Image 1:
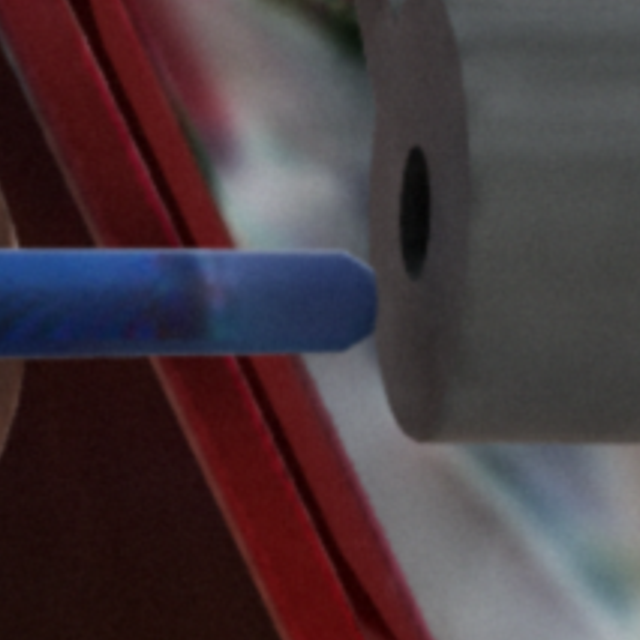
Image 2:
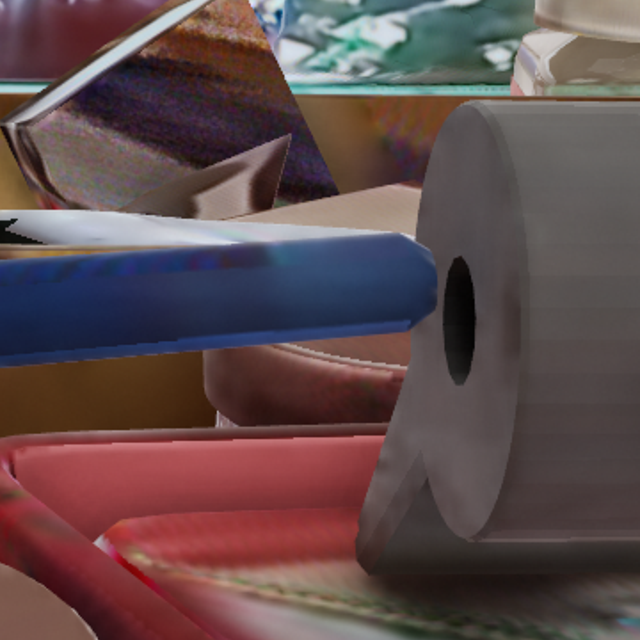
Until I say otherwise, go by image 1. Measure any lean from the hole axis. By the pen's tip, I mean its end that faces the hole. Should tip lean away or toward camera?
away

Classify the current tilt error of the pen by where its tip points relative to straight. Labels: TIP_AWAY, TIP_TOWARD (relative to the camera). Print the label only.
TIP_TOWARD

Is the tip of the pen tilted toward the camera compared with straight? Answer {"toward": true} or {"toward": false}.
{"toward": true}

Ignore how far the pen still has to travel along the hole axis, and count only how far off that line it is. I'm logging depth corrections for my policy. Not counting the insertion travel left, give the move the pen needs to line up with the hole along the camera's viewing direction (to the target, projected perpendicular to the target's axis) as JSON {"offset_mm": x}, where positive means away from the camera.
{"offset_mm": 5.6}

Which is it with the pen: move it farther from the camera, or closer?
Move it farther from the camera, 5.6 mm.

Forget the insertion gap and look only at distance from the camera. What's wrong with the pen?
Too close to the camera.

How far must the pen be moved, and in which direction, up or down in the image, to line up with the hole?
7.0 mm up

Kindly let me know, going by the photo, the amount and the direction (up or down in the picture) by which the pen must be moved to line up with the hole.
Up, 7.0 mm
